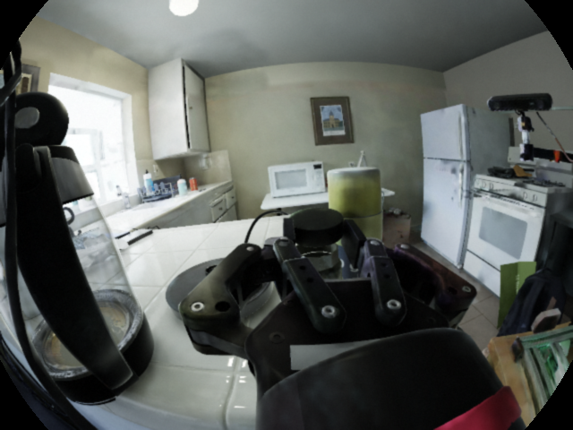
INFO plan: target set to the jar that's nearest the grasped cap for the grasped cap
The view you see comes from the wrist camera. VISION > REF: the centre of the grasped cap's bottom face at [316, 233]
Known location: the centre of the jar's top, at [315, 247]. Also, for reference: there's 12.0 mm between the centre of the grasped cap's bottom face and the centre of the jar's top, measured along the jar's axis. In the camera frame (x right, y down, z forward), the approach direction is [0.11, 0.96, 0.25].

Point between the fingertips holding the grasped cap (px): [316, 229]
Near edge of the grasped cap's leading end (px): [317, 248]
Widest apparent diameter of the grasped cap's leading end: 54 px
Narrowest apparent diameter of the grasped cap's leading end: 26 px
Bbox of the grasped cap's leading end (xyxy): [289, 221, 343, 247]
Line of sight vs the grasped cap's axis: 61°
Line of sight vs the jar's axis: 66°
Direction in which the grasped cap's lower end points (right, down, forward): [0.11, 0.91, 0.40]
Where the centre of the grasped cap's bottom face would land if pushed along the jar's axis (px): [317, 247]

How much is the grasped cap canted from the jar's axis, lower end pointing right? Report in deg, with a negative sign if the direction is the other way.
-1

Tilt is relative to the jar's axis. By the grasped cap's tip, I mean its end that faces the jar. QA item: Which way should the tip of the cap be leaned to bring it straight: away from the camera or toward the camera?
The tip should be leaned 9° toward the camera.

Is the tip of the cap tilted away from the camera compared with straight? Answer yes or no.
yes
